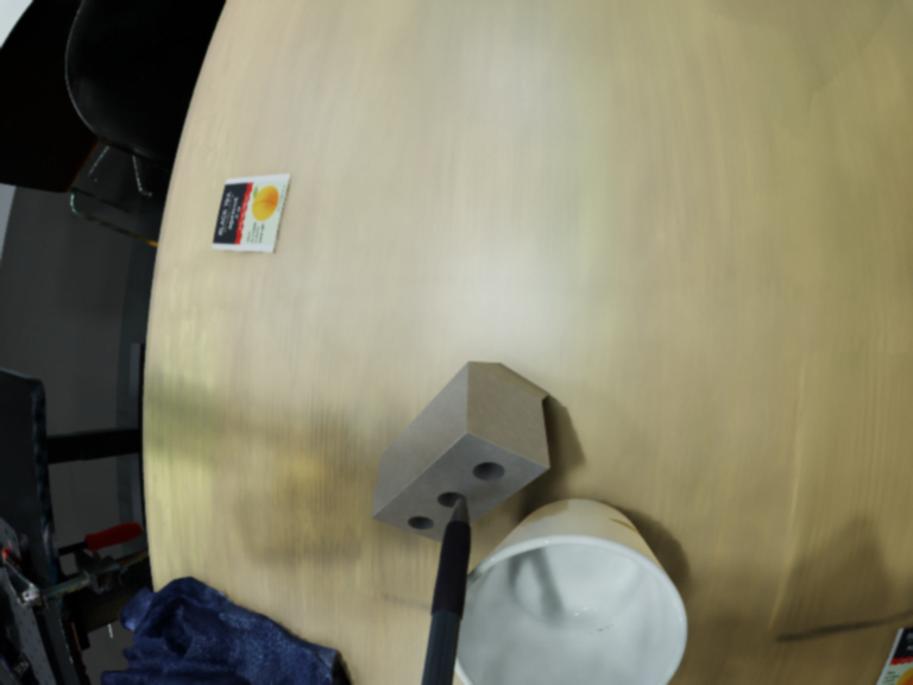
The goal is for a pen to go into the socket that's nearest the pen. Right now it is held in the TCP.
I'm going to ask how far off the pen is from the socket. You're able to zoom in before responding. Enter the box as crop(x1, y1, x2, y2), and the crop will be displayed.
crop(390, 470, 510, 590)
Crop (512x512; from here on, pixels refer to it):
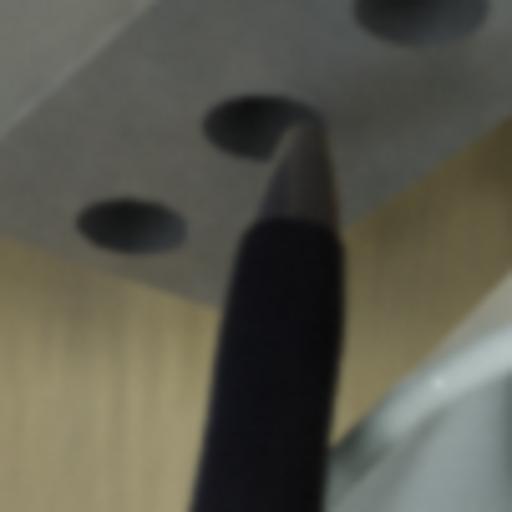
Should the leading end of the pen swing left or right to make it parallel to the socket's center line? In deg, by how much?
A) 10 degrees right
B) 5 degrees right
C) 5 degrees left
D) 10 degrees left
C
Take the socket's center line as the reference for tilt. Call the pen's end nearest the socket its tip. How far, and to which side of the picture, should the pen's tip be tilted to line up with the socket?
5° to the left
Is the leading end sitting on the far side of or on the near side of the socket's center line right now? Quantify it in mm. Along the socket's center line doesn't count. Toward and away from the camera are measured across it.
1 mm to the near side
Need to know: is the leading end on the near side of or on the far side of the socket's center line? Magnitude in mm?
1 mm to the near side
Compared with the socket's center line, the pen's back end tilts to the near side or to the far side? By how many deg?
8 degrees to the near side
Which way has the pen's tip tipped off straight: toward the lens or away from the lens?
Away from the lens, by 8°.
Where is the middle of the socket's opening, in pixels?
(265,129)
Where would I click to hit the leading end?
(307,134)
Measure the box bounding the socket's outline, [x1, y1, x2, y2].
[202, 95, 327, 161]
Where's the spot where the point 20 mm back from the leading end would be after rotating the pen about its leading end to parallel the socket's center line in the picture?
(301,318)
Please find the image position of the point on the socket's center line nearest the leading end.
(264,140)
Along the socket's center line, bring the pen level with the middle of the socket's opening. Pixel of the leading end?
(307,123)
